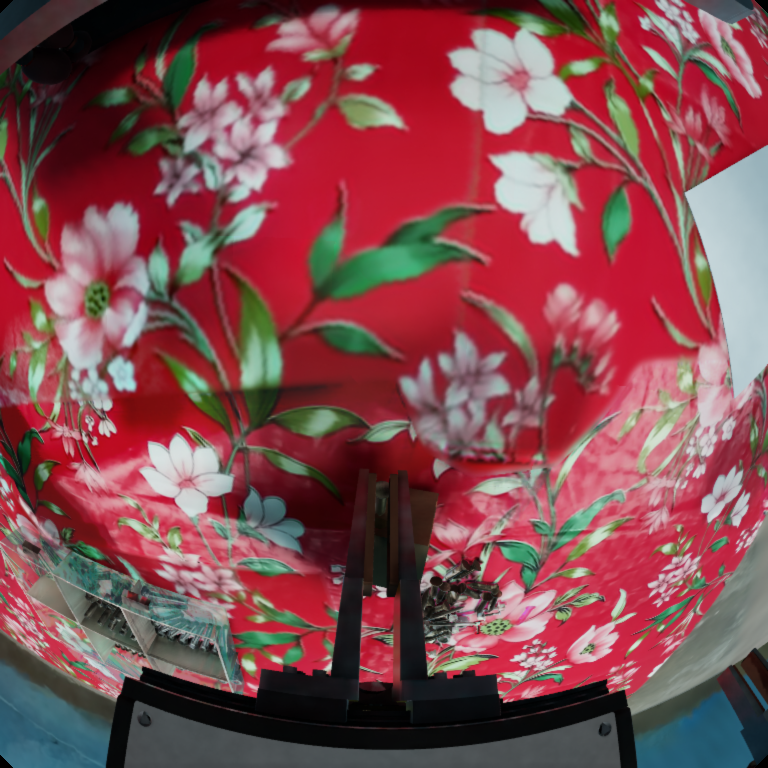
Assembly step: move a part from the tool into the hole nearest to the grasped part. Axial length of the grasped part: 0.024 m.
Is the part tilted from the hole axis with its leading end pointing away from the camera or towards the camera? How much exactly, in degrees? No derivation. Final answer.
26 deg away
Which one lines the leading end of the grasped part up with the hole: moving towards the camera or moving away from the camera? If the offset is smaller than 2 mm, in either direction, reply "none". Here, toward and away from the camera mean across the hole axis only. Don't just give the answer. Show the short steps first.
Leading end at (379, 515), hole at (379, 523)
Gap along the axis ≈ 0.5 mm
Pushed straight in, it lands at (379, 516)
Its miss has a component of 6.5 px away from the camera
Scale that way ≈ 1.35 px/mm
Offset = 6.5 / 1.35 = 4.8 mm
=> Towards
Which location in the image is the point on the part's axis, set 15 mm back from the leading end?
(381, 500)
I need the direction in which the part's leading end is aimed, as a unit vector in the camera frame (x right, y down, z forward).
[-0.05, 0.73, 0.68]
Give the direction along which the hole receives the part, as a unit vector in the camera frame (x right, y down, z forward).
[-0.09, 0.95, 0.29]
